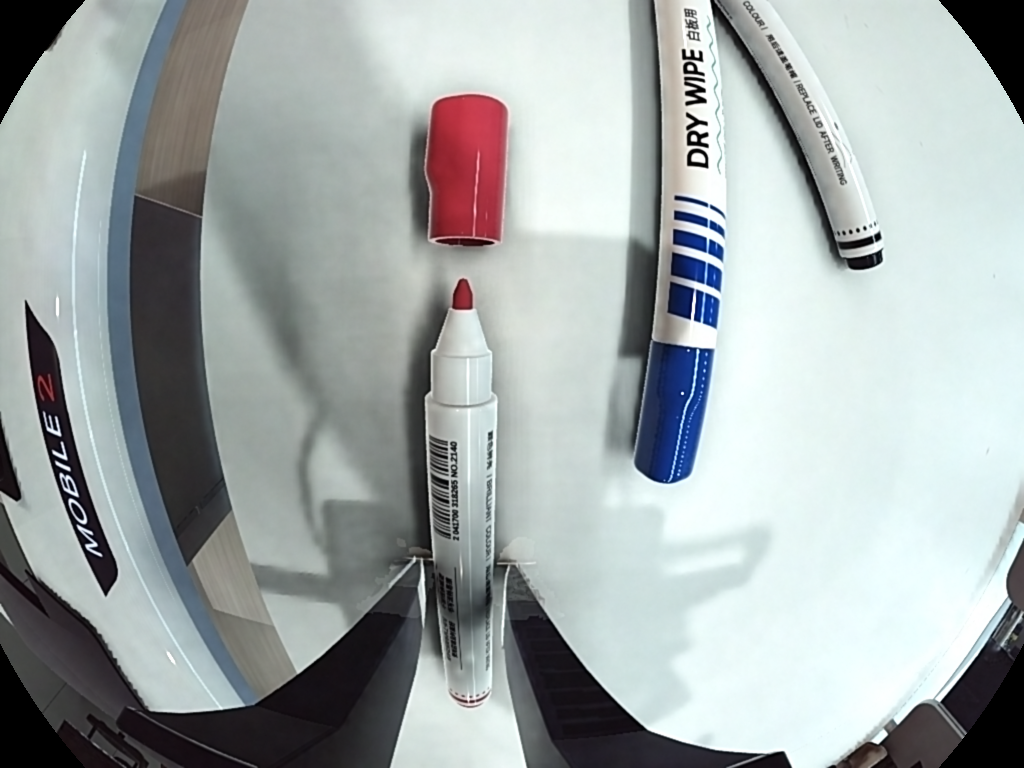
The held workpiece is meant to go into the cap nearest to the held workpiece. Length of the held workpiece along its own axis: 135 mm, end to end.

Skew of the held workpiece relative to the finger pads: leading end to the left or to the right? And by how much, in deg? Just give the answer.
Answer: right, 1.0°
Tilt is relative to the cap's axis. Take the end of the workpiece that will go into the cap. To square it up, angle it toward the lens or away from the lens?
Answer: Away from the lens
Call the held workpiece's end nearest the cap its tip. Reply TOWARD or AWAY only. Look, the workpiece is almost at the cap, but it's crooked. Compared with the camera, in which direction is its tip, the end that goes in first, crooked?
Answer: TOWARD
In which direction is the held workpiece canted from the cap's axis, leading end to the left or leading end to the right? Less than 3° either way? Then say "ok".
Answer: ok
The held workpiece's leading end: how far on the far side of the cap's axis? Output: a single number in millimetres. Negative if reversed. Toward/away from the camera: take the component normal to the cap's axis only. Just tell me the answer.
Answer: -4.7
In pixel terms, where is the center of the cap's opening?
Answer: (465, 241)
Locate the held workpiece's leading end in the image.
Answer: (463, 278)
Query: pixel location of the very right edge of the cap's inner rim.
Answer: (495, 243)
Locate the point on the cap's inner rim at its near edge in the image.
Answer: (465, 237)
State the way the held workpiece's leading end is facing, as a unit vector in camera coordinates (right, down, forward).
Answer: [0.04, -0.96, -0.27]
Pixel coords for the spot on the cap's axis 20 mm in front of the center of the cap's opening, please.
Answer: (461, 338)
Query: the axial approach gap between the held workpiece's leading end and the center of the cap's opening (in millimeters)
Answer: 7.7 mm
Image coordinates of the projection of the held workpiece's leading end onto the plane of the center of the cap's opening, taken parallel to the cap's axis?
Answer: (465, 238)
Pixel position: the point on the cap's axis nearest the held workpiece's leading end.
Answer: (463, 279)
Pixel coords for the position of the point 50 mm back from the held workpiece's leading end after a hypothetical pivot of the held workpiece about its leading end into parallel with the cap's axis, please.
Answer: (459, 511)
